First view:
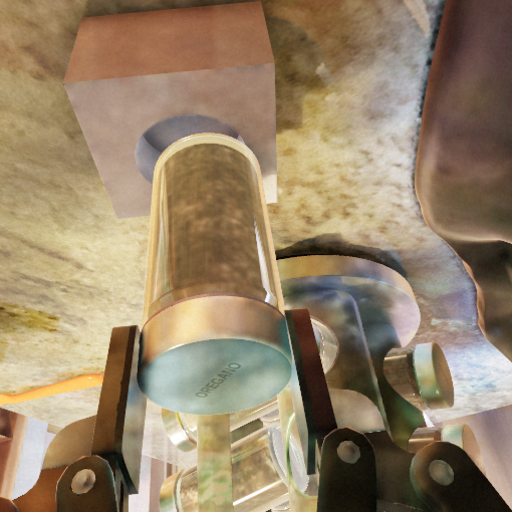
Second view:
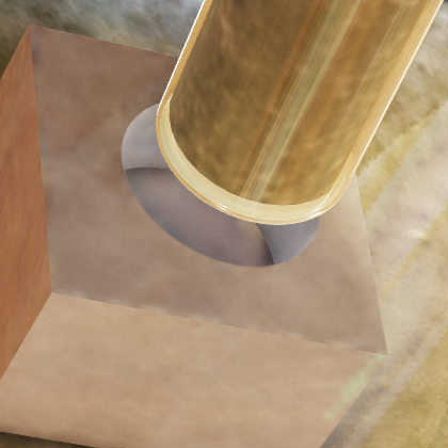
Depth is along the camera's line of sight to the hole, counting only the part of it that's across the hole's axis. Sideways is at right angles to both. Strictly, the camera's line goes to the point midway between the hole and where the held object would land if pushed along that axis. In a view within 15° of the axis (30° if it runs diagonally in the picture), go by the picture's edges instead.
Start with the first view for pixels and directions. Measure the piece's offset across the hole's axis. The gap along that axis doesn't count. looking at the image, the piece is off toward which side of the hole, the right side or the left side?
the right side

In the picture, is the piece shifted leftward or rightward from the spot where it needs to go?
It's shifted rightward.

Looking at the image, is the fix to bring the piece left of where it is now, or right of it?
The fix is to bring it left.

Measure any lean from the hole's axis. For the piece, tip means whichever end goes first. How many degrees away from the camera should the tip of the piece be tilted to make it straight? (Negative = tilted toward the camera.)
-6°

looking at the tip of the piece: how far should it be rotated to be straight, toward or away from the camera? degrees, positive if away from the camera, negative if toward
-6°

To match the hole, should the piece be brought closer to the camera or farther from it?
Closer
